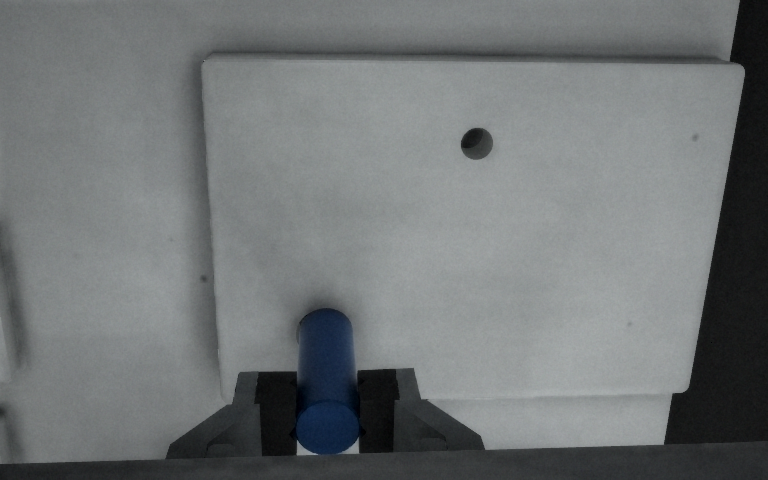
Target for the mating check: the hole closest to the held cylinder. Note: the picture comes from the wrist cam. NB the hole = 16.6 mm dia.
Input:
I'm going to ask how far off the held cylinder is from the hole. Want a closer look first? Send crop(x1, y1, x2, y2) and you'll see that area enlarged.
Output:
crop(190, 240, 390, 440)
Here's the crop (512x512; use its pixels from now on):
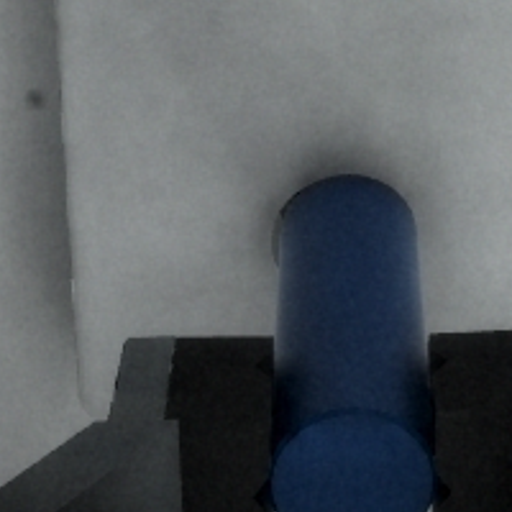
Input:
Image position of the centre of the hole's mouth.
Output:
(343, 242)
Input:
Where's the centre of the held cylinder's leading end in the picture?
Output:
(348, 234)
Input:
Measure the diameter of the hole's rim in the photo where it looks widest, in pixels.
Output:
142 px
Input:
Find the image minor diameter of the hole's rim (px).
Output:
126 px
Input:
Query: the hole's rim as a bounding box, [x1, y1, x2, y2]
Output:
[272, 178, 413, 305]
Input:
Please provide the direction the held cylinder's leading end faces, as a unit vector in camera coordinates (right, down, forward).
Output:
[-0.07, -0.35, 0.93]
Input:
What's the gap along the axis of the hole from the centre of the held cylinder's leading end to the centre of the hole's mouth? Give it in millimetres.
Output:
1.4 mm
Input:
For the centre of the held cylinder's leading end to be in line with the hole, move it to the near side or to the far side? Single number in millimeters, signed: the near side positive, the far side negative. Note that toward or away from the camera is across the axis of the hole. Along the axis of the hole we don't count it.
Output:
-1.8
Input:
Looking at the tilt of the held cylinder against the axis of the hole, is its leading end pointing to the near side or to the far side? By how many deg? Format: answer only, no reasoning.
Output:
Near side, 0.4°
